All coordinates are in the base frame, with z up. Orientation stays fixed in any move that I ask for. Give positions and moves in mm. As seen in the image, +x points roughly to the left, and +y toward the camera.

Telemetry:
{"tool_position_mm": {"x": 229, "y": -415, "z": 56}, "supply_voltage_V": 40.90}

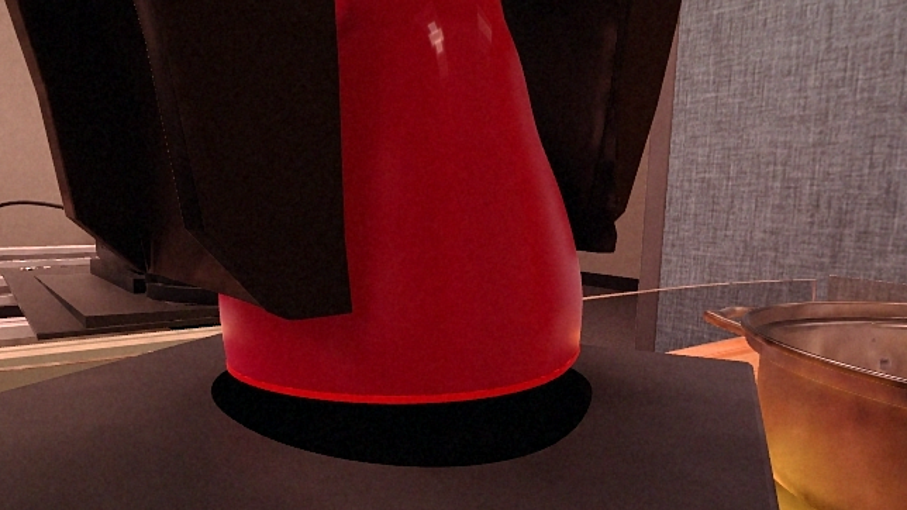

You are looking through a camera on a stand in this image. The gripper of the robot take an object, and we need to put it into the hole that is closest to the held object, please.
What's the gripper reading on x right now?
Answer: 229

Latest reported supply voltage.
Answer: 40.90 V

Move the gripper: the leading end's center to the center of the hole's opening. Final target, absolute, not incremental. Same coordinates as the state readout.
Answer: {"x": 229, "y": -412, "z": 53}
